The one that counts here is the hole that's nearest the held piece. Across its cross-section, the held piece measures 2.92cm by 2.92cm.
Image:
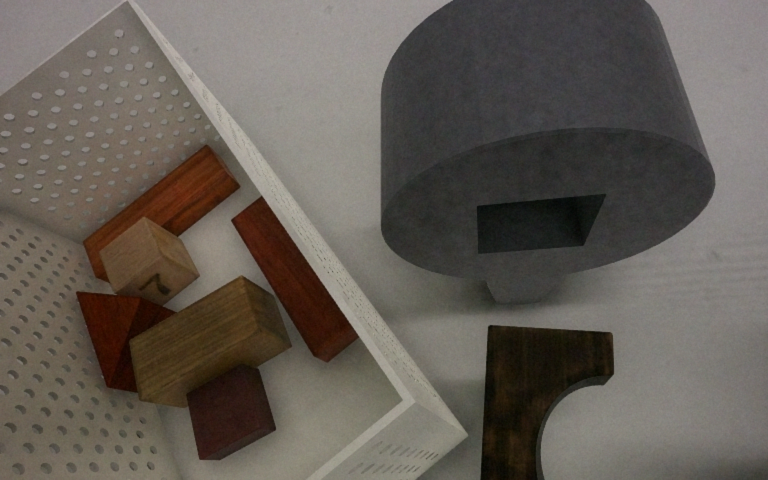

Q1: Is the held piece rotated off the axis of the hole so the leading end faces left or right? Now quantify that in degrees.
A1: Right, 9°
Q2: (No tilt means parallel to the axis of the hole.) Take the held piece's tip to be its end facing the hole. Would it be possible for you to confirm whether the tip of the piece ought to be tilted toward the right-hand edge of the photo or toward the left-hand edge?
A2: It ought to be tilted toward the left-hand edge.
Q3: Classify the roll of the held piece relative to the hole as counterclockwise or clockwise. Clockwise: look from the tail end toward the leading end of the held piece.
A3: Counterclockwise
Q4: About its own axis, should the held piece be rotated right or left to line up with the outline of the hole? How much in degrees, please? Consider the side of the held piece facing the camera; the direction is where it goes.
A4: Right, 8°
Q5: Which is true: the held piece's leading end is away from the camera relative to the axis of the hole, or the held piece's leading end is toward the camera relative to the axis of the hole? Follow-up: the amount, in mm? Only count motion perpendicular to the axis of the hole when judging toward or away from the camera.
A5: Away, 9 mm
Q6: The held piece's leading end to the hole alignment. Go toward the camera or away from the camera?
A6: Toward
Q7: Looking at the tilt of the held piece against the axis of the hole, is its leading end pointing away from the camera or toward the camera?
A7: Toward
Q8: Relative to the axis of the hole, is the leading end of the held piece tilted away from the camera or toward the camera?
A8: Toward
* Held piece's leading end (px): (549, 337)
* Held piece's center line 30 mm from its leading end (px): (548, 457)
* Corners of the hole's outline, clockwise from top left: (476, 205), (607, 193), (583, 245), (478, 254)
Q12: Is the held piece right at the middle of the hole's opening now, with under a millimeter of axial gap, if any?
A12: No
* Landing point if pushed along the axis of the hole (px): (534, 240)
